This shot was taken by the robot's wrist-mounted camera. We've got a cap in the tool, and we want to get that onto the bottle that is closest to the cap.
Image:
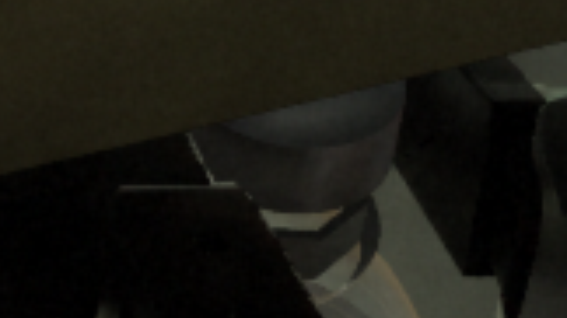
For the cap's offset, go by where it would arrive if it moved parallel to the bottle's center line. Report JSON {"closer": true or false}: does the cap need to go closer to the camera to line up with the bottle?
{"closer": true}

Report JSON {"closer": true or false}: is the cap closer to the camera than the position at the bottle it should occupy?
{"closer": false}

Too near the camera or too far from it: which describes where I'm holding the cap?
Too far from it.

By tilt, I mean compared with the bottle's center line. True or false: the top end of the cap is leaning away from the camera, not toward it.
True

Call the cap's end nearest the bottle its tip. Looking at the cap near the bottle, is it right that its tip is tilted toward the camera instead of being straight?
Yes
